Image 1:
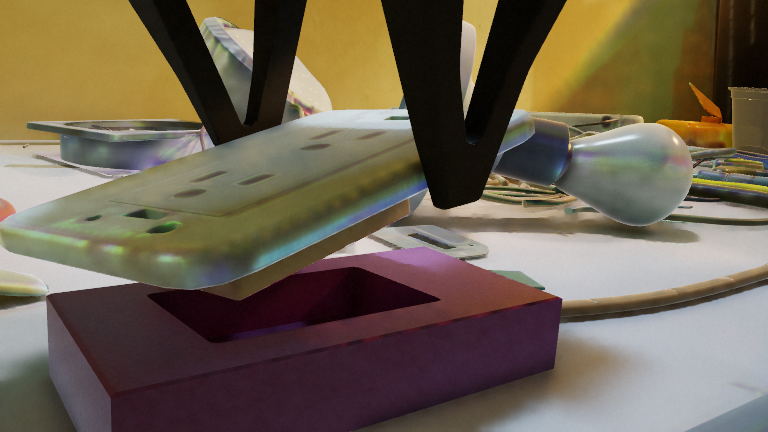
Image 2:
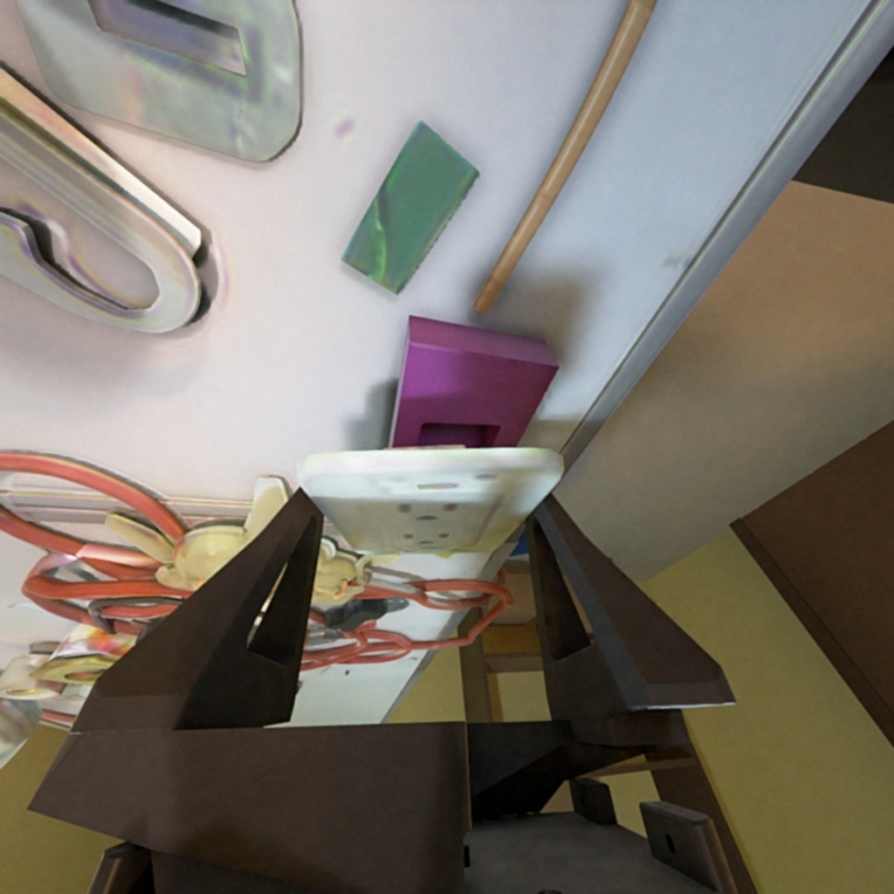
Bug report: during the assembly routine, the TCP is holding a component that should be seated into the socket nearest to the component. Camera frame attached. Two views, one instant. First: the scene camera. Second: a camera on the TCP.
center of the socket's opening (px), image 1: (298, 297)
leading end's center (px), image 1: (291, 246)
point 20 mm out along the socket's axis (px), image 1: (301, 219)
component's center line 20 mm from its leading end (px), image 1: (276, 175)
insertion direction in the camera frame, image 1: [-0.06, 0.98, 0.21]
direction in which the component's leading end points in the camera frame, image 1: [0.15, 0.93, 0.33]
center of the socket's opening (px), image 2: (446, 468)
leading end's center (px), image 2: (423, 476)
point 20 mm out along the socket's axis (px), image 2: (449, 502)
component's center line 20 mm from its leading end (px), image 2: (422, 518)
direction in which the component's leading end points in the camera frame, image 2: [0.00, -0.87, 0.49]
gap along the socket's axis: 9.6 mm
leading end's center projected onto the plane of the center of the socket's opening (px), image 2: (423, 460)
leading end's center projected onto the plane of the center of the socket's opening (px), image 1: (290, 281)

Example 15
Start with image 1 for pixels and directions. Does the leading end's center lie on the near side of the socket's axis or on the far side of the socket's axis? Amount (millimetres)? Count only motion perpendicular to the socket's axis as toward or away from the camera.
far side, 12.9 mm

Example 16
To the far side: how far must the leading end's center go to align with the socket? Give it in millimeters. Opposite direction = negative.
-12.9

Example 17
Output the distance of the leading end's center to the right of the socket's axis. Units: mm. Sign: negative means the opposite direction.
-2.2

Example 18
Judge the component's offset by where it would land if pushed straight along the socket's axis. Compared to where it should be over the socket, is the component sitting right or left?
left

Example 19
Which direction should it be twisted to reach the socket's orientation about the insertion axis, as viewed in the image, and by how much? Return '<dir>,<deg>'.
clockwise,11.1

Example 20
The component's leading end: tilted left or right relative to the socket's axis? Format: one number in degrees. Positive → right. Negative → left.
13.3

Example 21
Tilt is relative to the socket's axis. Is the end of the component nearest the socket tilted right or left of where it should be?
right

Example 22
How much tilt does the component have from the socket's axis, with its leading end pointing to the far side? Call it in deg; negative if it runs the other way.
6.4

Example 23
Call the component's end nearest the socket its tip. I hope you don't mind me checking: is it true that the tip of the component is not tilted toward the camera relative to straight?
Yes

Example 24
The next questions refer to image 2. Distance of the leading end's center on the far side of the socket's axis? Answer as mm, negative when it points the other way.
-7.2

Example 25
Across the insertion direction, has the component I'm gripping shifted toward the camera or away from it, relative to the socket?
It has shifted toward the camera.
